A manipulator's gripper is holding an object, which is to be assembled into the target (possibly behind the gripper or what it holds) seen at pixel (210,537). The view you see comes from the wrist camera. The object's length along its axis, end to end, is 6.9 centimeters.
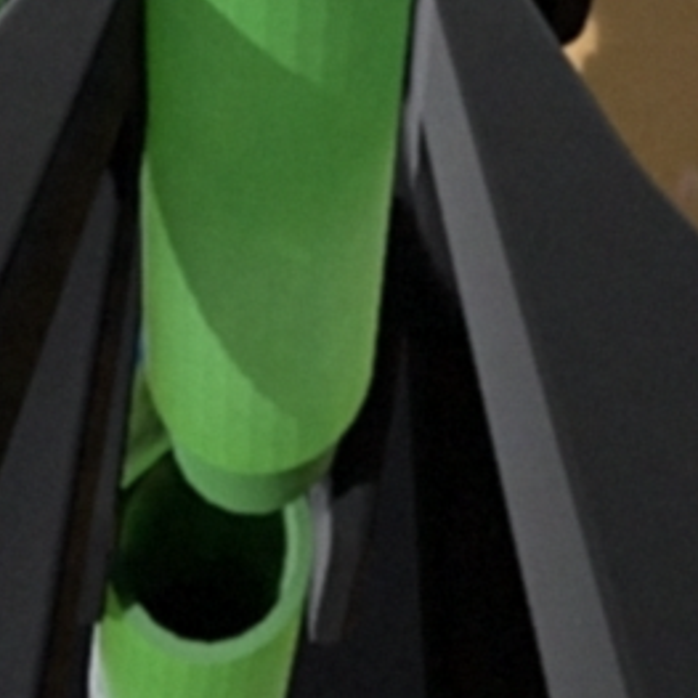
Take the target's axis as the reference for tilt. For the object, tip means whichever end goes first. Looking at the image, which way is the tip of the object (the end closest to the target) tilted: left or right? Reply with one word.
right
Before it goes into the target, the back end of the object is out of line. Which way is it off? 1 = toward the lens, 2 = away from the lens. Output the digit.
1
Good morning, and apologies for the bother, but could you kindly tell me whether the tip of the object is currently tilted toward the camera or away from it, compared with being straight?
Away
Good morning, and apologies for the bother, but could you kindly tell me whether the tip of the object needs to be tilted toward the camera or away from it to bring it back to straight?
Toward
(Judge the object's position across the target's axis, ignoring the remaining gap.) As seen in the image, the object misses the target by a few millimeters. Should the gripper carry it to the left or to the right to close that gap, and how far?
To the left, 2.3 mm
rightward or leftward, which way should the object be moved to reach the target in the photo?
leftward
